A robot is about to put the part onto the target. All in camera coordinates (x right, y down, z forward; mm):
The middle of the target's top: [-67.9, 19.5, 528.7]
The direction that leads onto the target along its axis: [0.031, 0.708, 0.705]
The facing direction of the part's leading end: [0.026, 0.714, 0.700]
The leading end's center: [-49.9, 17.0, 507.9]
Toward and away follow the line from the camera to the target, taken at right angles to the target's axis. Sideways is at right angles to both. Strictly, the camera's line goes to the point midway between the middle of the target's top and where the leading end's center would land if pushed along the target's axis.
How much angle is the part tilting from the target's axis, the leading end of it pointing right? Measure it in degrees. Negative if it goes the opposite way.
0

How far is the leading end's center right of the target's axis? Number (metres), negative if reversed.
0.016

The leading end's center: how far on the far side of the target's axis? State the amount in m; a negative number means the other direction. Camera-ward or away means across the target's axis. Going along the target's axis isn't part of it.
-0.016
